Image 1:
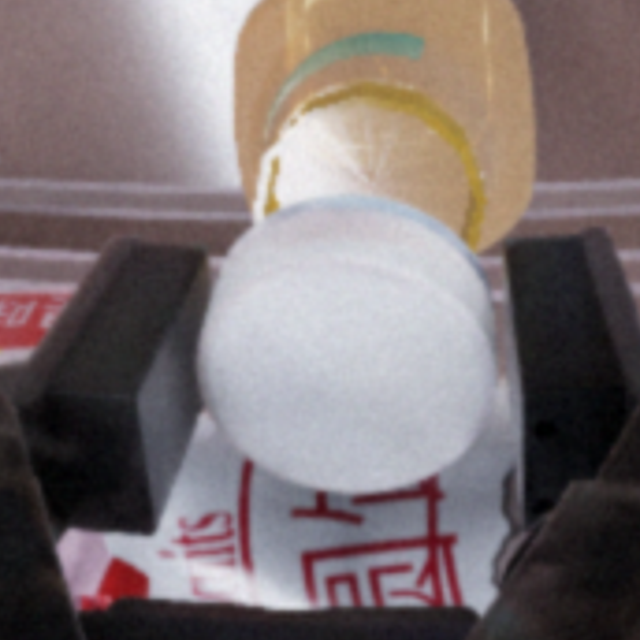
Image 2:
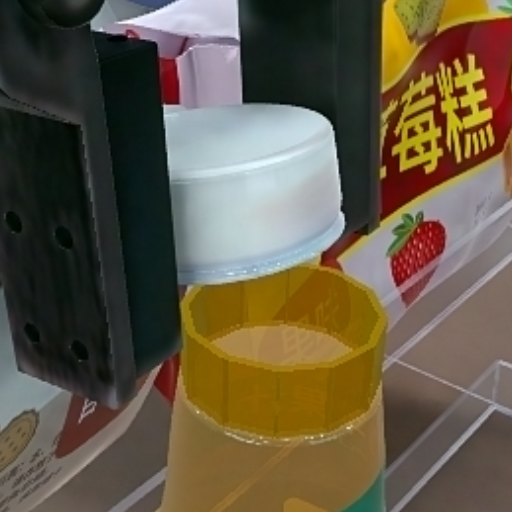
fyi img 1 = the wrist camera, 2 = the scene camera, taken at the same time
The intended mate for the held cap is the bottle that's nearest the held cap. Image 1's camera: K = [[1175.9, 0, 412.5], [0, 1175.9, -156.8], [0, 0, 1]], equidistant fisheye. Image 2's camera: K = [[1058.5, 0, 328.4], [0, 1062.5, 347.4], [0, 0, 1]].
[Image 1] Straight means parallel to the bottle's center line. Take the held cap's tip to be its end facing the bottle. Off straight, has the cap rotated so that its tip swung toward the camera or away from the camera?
Toward the camera
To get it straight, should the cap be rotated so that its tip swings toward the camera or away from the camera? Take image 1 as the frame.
Away from the camera
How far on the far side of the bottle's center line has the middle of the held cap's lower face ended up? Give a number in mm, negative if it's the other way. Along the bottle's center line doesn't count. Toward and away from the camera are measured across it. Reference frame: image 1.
13.9
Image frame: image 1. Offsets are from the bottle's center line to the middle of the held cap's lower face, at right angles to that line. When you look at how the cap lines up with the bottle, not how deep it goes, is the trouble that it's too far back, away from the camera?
Yes
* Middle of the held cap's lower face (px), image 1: [353, 316]
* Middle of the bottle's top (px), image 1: [369, 209]
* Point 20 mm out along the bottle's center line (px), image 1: [361, 249]
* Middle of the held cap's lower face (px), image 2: [225, 237]
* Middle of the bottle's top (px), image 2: [284, 311]
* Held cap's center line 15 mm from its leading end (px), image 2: [211, 147]
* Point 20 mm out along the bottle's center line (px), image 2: [290, 197]
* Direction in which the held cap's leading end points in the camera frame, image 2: [0.10, 0.89, 0.45]
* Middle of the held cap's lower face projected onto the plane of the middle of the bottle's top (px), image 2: [225, 277]
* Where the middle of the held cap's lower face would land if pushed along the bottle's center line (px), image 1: [356, 299]
